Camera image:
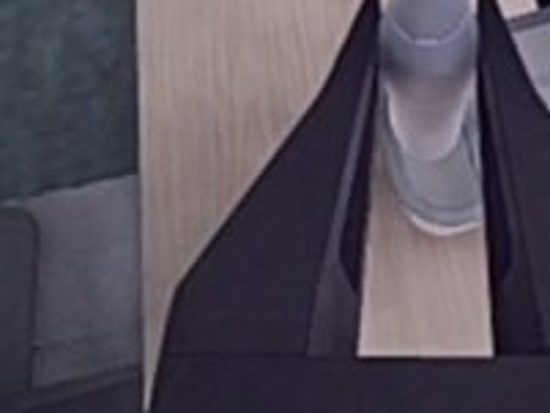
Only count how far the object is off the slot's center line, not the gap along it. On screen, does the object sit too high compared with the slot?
No
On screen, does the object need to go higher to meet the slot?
Yes
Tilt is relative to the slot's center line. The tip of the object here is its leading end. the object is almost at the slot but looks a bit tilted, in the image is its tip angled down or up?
its tip is angled up.
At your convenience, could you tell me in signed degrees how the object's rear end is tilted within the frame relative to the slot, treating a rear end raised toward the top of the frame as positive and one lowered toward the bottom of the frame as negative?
-2.7°
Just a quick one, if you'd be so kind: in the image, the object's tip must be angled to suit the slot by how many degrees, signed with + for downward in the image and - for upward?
+2.7°
